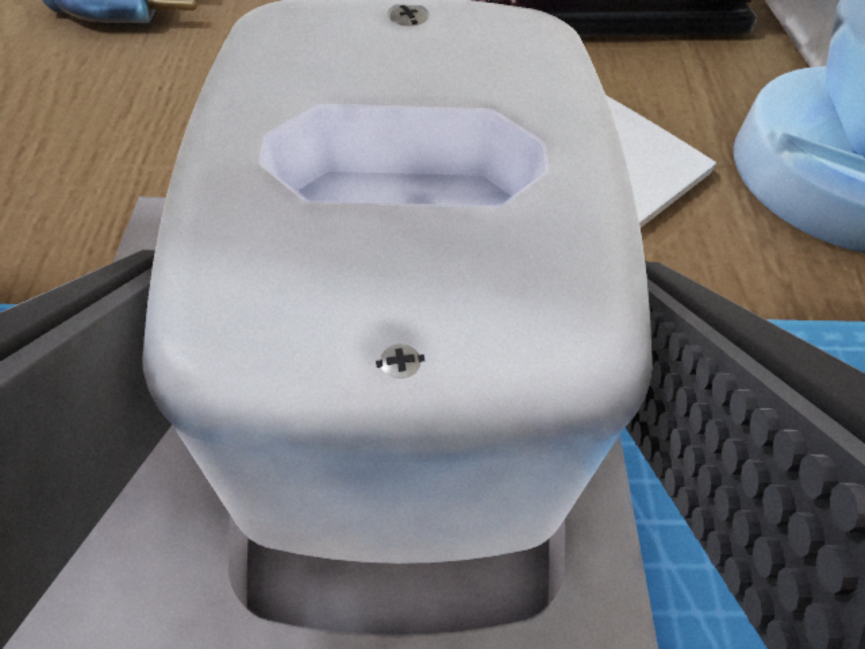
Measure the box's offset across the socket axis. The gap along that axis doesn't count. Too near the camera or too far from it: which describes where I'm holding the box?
Too far from it.
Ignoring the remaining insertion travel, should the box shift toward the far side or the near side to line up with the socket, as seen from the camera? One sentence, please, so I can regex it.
It should shift toward the near side.
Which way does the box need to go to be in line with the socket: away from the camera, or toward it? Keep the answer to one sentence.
It needs to go toward the camera.
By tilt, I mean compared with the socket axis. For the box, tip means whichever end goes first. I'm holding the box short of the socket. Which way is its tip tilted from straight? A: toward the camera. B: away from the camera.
B
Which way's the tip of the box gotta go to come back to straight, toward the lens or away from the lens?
Toward
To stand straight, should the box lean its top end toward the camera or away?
away
